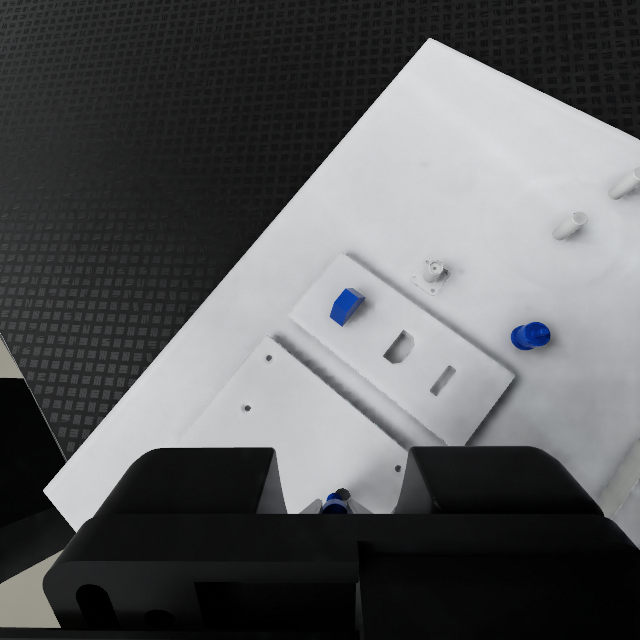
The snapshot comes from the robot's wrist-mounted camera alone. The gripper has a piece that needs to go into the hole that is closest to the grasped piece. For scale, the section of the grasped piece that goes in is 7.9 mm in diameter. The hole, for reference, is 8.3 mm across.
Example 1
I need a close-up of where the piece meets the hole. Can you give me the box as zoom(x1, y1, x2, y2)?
zoom(280, 440, 380, 540)
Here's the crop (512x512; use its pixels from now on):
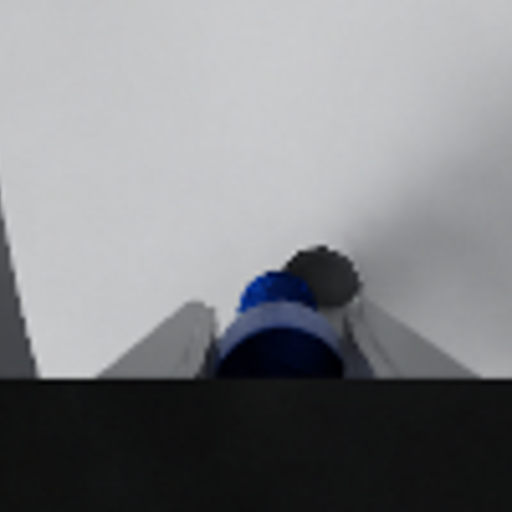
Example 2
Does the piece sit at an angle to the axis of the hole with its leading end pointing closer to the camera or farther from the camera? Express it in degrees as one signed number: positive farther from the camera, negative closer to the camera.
+4
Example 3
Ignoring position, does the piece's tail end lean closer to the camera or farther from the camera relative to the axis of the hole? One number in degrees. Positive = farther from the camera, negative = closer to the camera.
-4
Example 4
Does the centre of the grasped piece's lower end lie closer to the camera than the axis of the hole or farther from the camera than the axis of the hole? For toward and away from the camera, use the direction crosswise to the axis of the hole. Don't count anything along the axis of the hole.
Farther
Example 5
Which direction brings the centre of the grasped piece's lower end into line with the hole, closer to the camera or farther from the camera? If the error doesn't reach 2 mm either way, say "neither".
neither
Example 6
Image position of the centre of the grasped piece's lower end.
(277, 313)
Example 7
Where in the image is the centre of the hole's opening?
(320, 294)
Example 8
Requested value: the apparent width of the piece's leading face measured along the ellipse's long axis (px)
90
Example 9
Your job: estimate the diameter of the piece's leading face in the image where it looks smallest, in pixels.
81
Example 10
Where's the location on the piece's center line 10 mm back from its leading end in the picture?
(279, 344)
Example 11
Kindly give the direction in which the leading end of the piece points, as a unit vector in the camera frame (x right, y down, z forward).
[0.03, 0.25, 0.97]
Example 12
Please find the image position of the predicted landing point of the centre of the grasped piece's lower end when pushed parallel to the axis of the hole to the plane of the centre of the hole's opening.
(282, 295)
